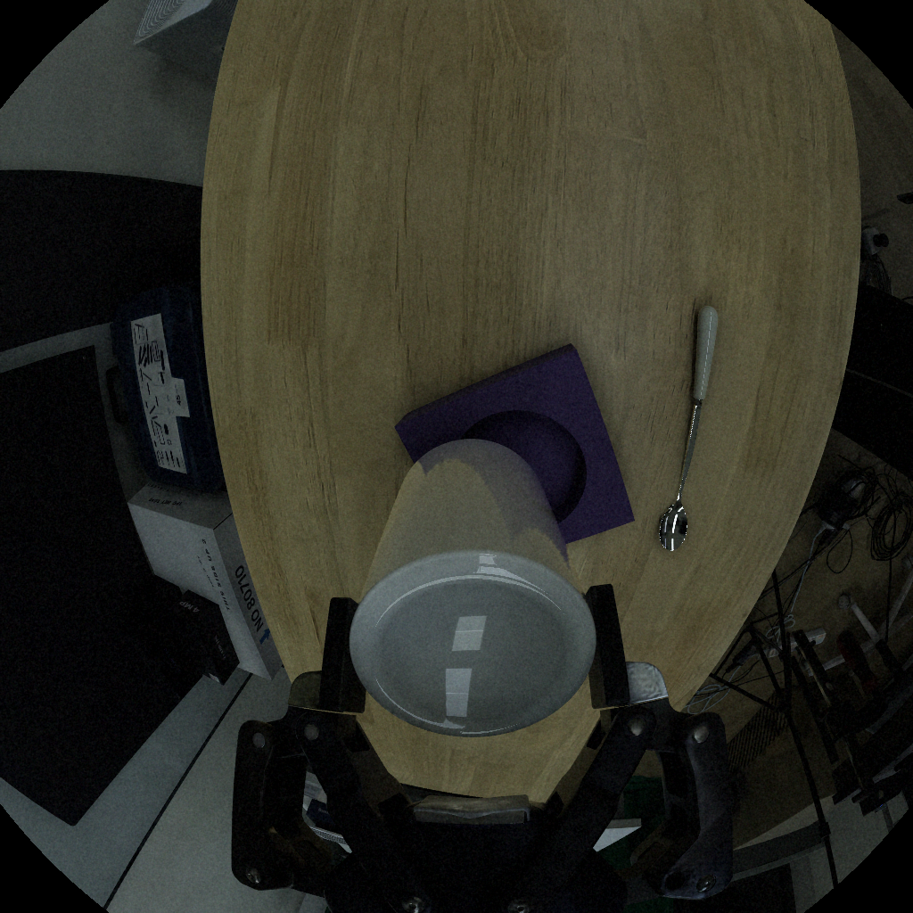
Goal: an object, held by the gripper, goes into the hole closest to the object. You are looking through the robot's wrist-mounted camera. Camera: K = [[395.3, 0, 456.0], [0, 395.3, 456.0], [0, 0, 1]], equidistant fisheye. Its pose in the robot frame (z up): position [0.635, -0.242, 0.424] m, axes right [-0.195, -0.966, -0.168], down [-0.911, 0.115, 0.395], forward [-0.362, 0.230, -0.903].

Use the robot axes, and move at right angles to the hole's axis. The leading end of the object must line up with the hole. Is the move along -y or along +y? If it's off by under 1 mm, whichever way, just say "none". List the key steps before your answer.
Move right ≈ 23.5 mm, along [-0.29, -0.96, 0.00]
Move farther from the camera ≈ -11.3 mm, along [-0.96, 0.29, 0.00]
y: 23.5 × -0.96 + -11.3 × 0.29 = -25.8 mm
=> -y

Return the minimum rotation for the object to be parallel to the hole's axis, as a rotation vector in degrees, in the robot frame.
[-10, -11, 0]

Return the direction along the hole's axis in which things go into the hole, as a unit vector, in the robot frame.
[0.00, 0.00, -1.00]

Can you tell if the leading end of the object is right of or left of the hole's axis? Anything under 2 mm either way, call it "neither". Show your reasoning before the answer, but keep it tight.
Leading end at x=471, y=513, hole at x=517, y=477
Gap along the axis ≈ 31.5 mm
Pushed straight in, it lands at x=478, y=487
Its miss has a component of 37.5 px left
Scale that way ≈ 1.6 px/mm
Offset = 37.5 / 1.6 = 23.4 mm
=> Left

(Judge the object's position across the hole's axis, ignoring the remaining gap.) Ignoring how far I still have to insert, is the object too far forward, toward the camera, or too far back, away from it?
It's too far back.

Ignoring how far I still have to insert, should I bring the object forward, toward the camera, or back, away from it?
I should bring it forward.

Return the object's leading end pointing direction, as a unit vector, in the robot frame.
[-0.19, 0.17, -0.97]

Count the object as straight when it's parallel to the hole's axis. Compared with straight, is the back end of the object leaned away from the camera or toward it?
Toward the camera

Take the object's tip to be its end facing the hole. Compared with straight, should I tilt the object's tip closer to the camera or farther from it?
Closer to the camera.

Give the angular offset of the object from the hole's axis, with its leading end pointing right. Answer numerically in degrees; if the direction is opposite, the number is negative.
-6

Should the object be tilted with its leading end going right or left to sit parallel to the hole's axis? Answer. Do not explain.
Right

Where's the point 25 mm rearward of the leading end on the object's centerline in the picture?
x=471, y=529

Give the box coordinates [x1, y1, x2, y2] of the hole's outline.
[450, 410, 586, 534]

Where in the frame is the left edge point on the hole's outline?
x=449, y=466

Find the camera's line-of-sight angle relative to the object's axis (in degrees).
19

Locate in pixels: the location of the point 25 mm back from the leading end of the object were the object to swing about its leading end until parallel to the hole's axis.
x=465, y=538
